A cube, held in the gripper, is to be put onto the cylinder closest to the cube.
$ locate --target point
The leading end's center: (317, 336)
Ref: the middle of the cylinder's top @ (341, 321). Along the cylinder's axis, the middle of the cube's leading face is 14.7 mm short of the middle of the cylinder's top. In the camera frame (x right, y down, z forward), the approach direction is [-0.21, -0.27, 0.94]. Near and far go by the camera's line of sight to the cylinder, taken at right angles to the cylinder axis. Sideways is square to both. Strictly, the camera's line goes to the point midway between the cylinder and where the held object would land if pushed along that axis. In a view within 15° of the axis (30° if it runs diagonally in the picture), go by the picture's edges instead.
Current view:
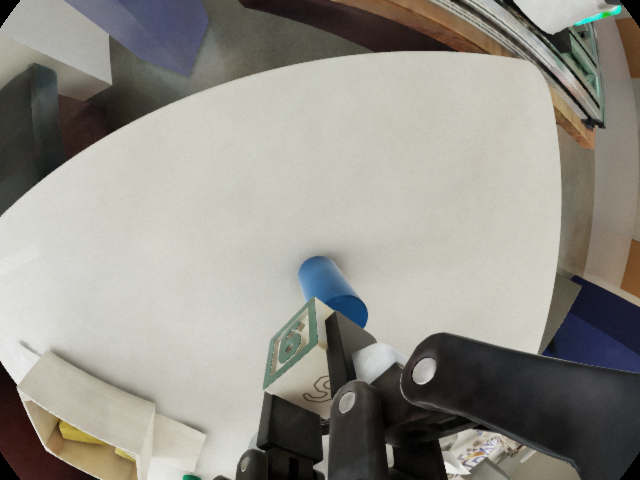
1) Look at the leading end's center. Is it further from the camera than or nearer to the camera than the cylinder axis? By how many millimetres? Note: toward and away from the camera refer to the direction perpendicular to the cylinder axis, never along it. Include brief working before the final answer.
Leading end at (317, 336), cylinder at (341, 321)
Gap along the axis ≈ 14.7 mm
Pushed straight on, it lands at (311, 319)
Its miss has a component of 14.0 px nearer to the camera
Scale that way ≈ 1.64 px/mm
Offset = 14.0 / 1.64 = 8.5 mm
Answer: 8.5 mm nearer
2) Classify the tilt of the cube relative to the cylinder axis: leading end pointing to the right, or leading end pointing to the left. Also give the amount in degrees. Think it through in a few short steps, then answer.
Leading end at (317, 336)
30 mm back along its center line: (323, 388)
If it were straight, that would be at (335, 385)
The difference has a component of 12.5 px to the left
At about 2.89 px/mm, that's 12.5 / 2.89 = 4.3 mm
Its rear end leans asin(4.3 / 30) = 8° that way, so its leading end points to the right
Answer: 8° right
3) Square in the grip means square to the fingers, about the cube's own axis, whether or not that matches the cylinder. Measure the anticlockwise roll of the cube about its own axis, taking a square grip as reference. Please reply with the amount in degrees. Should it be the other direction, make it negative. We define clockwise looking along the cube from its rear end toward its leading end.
-1
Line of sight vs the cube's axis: 38°
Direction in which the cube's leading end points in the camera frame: [-0.06, -0.29, 0.95]
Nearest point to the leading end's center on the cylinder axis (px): (350, 338)
